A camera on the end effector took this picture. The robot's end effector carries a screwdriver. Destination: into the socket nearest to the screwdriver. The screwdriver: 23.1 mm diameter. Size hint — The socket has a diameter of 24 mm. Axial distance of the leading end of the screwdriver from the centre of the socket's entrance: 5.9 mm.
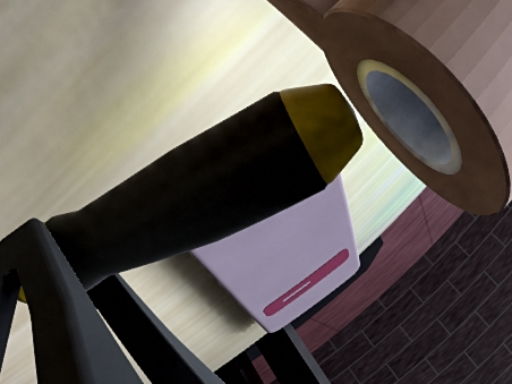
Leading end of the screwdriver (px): (353, 109)
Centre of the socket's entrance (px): (407, 118)
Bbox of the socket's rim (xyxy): [365, 70, 451, 164]
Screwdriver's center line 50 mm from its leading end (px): (156, 213)
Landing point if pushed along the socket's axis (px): (373, 91)
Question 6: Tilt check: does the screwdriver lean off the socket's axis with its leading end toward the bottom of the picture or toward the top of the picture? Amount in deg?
Down, 14°
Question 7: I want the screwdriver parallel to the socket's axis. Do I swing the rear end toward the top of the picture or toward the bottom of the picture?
Down
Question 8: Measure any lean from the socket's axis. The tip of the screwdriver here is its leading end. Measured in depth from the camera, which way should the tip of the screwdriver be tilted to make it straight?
Away from the camera
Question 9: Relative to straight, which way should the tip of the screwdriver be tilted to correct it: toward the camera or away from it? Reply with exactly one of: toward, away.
away
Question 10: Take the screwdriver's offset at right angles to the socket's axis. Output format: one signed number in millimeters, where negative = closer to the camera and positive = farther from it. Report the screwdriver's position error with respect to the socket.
4.5
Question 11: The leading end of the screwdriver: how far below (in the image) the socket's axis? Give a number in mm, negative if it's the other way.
-9.0
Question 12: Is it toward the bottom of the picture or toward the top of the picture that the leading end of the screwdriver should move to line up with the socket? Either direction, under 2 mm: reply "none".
Down
